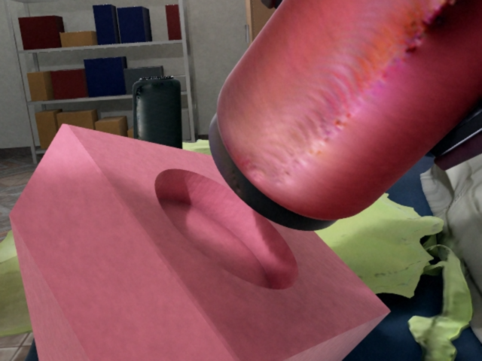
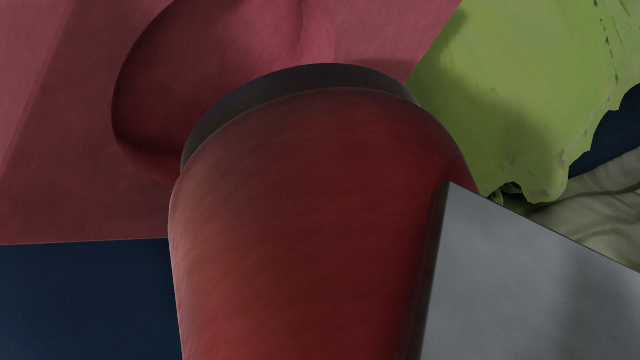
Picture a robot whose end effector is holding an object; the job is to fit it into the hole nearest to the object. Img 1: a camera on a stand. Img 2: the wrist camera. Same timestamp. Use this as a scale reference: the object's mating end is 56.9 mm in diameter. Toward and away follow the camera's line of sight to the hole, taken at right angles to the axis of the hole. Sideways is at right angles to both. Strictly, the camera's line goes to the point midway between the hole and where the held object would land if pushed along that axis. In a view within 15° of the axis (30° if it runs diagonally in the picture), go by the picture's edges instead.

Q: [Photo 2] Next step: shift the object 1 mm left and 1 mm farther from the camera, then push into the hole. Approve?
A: Not yet. That move goes the wrong way. Swing the object's back end 20 degrees right and 13 degrees farther from the camera, pivoting on its leading end. Move the object 1 mm left and 1 mm closer to the camera. Then guide it straight in.
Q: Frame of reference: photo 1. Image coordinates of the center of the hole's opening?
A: (229, 224)
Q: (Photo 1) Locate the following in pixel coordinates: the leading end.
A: (280, 161)
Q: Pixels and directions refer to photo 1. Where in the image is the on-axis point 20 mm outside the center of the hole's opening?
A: (265, 178)
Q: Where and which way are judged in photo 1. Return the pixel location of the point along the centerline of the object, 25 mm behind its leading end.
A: (327, 109)
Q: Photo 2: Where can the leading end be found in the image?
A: (307, 162)
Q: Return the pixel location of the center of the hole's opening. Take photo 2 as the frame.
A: (234, 88)
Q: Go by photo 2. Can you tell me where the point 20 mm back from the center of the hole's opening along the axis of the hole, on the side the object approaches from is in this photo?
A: (283, 141)
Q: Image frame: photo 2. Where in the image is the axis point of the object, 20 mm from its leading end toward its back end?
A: (328, 241)
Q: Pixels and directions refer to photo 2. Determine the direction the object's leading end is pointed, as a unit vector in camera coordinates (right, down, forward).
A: [-0.21, -0.74, 0.63]
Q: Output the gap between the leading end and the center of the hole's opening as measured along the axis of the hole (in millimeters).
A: 27
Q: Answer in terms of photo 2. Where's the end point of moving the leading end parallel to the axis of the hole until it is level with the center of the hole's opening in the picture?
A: (239, 88)
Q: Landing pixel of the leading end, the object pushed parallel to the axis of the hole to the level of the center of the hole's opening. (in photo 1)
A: (231, 224)
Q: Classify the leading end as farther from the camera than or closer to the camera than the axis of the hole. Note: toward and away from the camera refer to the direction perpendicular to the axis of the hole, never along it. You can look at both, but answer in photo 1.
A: farther
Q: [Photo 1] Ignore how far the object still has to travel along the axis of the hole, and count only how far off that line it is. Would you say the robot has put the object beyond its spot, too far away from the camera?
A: Yes
